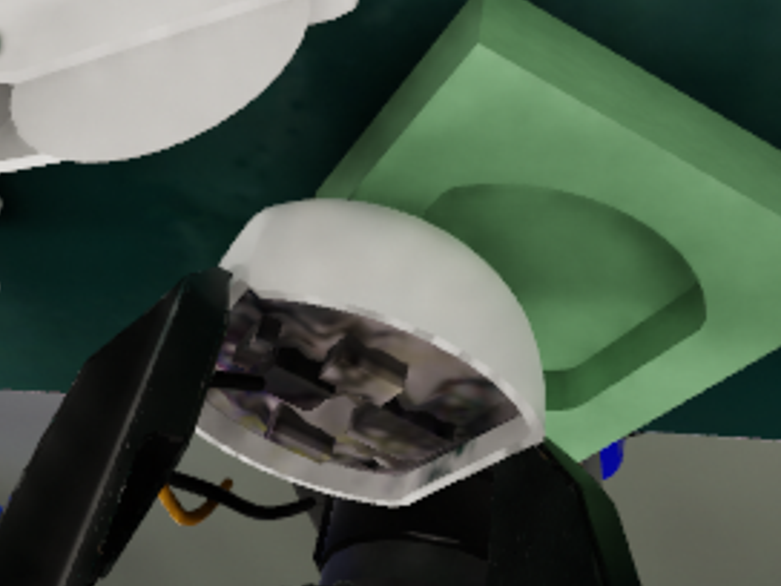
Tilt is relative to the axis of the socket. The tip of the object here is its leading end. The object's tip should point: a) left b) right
a

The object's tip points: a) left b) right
b

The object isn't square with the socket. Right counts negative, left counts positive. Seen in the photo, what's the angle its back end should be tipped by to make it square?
-3°

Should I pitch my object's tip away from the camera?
Yes.

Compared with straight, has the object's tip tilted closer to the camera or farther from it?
Closer to the camera.

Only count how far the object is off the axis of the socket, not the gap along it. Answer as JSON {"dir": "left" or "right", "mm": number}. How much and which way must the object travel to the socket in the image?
{"dir": "right", "mm": 33.6}

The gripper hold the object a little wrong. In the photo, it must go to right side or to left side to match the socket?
Right side

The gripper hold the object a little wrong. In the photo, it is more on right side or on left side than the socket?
Left side

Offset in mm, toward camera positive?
8.2 mm

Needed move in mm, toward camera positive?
-8.2 mm

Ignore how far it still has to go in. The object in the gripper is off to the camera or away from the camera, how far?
To the camera, 8.2 mm.
